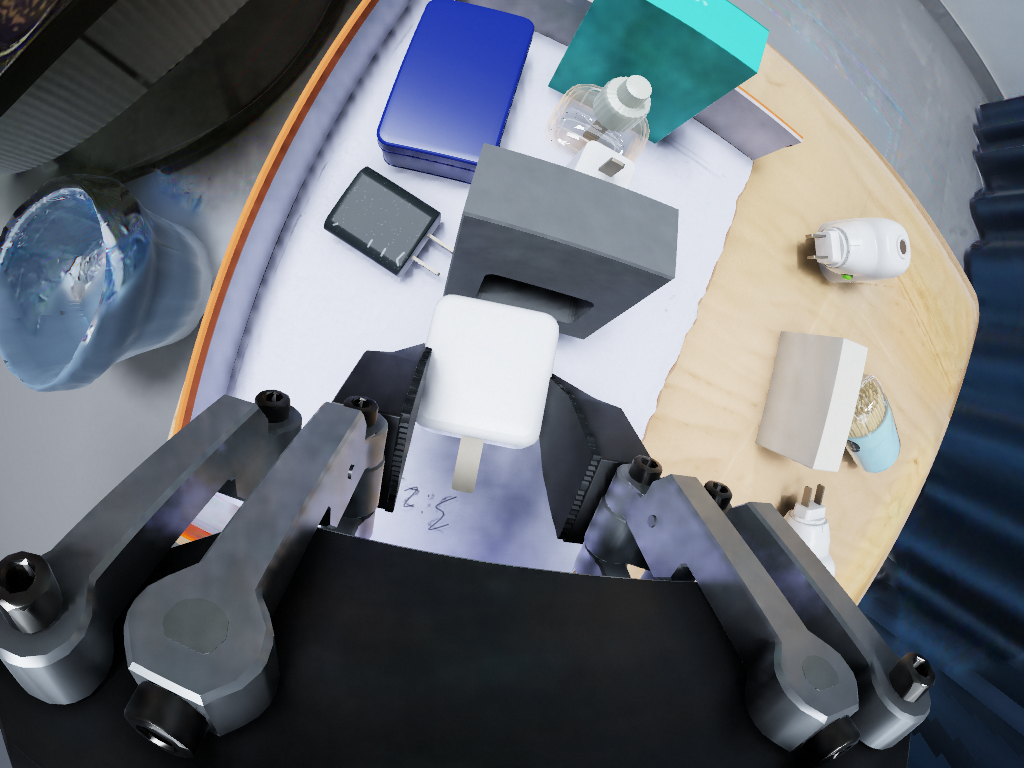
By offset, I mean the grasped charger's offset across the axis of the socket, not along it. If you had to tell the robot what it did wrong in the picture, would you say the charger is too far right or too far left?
I'd say it's too far left.
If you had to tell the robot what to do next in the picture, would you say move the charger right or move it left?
I'd say move it right.
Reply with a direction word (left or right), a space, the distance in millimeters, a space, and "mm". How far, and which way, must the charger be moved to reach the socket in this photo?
right 9.8 mm
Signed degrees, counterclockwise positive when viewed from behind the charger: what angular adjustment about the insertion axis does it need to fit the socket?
-8
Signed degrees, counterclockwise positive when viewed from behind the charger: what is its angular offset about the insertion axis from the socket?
+8
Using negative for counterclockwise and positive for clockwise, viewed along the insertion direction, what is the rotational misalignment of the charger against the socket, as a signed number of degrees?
-8°
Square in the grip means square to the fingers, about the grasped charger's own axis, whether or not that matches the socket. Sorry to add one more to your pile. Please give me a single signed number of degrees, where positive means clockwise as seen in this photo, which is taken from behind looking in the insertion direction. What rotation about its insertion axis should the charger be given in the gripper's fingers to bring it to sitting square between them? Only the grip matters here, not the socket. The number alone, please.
6
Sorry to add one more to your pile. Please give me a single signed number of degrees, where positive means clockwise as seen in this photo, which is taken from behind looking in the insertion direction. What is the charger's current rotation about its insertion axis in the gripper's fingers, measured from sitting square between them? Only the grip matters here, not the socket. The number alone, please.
-6
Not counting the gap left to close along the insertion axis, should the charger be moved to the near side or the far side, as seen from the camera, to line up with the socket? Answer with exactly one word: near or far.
far
